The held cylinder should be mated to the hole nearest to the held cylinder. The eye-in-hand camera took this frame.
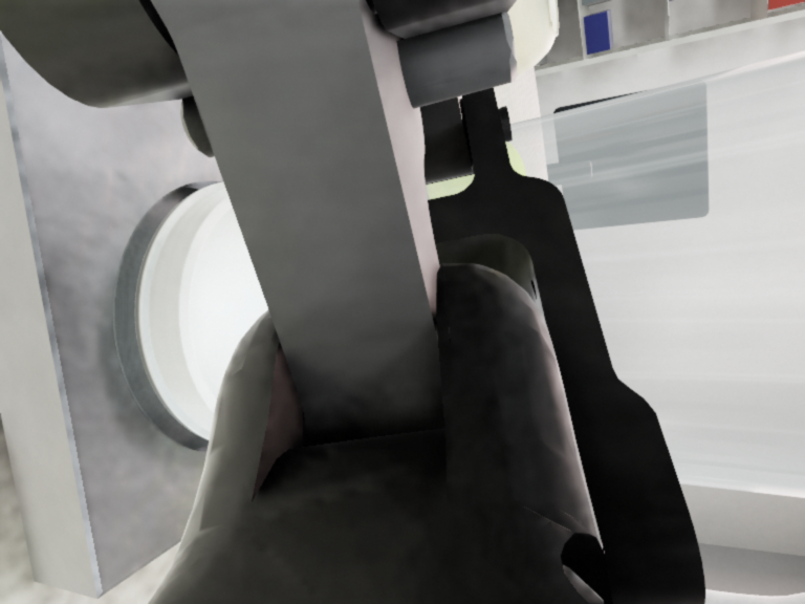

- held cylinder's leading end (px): (250, 312)
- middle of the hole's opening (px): (233, 315)
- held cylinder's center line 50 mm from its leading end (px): (395, 308)
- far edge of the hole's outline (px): (310, 311)
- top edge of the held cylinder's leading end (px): (246, 183)
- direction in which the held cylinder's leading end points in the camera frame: [-0.87, 0.03, 0.49]
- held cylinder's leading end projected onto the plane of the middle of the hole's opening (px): (234, 313)
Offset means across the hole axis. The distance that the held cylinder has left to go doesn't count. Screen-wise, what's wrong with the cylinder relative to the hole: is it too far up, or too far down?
It's too far up on the screen.
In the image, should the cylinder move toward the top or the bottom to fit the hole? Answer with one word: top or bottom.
bottom
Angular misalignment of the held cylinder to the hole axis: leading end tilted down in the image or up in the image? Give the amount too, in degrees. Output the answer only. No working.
up, 1°
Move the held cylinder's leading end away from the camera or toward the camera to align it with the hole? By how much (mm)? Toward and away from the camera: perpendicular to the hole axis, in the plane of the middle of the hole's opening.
toward, 0.6 mm
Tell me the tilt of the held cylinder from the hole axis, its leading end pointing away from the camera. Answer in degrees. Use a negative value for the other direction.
4
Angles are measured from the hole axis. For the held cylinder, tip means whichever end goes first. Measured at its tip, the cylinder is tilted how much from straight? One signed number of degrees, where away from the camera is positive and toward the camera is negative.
+4°
